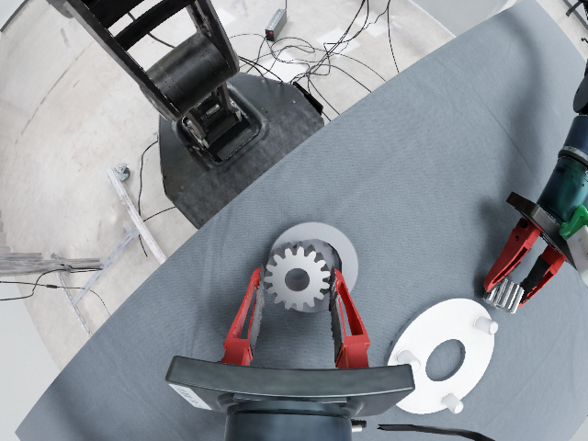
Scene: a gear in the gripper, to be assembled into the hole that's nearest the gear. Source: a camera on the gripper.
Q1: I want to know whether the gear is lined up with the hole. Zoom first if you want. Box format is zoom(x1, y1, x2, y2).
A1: zoom(220, 190, 390, 360)
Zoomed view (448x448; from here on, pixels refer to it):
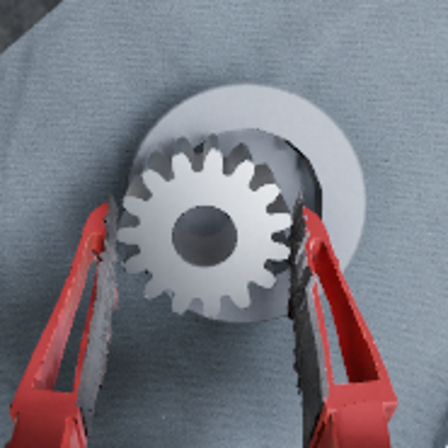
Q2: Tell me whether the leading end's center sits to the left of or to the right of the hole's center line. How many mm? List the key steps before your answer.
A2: Leading end at (204, 210), hole at (246, 206)
Gap along the axis ≈ 4.5 mm
Pushed straight in, it lands at (204, 208)
Its miss has a component of 41.8 px left
Scale that way ≈ 3.58 px/mm
Offset = 41.8 / 3.58 = 11.7 mm
So: 11.7 mm left
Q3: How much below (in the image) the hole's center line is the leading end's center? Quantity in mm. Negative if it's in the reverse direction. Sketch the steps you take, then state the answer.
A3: Leading end at (204, 210), hole at (246, 206)
Gap along the axis ≈ 4.5 mm
Pushed straight in, it lands at (204, 208)
Its miss has a component of 2.0 px toward the bottom of the picture
Scale that way ≈ 3.54 px/mm
Offset = 2.0 / 3.54 = 0.6 mm
So: 0.6
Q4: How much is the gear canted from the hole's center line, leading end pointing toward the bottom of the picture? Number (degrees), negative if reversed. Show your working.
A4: Leading end at (204, 210)
20 mm back along its center line: (204, 230)
If it were straight, that would be at (203, 219)
The difference has a component of 11.0 px toward the bottom of the picture
At about 4.03 px/mm, that's 11.0 / 4.03 = 2.7 mm
Its back end leans asin(2.7 / 20) = 8° that way, so its leading end points toward the top of the picture
So: -8
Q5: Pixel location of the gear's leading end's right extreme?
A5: (281, 209)
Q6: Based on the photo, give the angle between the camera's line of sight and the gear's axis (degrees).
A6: 15
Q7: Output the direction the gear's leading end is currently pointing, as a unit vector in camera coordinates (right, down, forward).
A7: [0.01, -0.06, 1.00]
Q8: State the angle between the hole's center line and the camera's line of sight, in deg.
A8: 7
